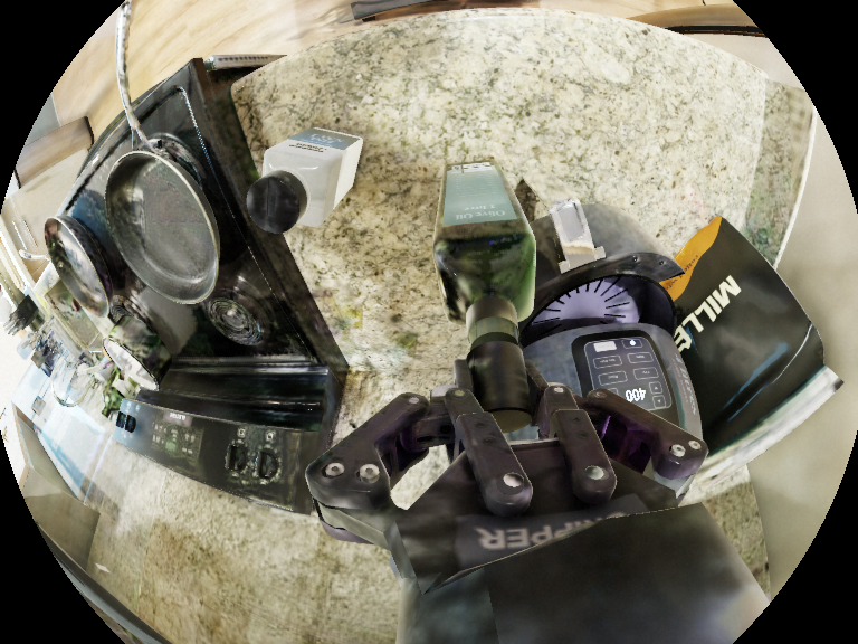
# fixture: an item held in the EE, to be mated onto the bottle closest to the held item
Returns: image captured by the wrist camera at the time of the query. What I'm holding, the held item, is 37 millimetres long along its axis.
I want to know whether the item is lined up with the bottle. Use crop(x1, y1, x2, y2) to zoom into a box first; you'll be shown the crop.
crop(420, 270, 570, 420)
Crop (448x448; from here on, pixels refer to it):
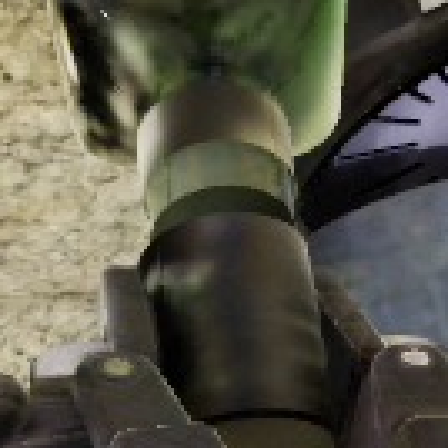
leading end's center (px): (222, 264)
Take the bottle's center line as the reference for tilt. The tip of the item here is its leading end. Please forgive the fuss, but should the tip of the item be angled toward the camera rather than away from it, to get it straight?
No
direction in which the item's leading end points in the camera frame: [0.03, -0.75, 0.67]
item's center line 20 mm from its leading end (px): (234, 361)
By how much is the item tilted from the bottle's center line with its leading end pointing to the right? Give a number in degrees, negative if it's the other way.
-2
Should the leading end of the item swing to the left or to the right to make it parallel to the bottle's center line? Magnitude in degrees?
2° right
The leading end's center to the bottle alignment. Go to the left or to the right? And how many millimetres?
0.6 mm right
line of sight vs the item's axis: 56°
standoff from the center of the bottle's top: 8.8 mm
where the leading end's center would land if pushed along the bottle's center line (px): (219, 228)
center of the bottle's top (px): (223, 236)
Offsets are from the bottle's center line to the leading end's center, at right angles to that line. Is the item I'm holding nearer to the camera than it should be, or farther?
It's nearer than it should be.
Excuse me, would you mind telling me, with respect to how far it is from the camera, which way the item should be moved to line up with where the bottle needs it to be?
Farther from the camera
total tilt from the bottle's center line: 5°
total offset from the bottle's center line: 2.4 mm
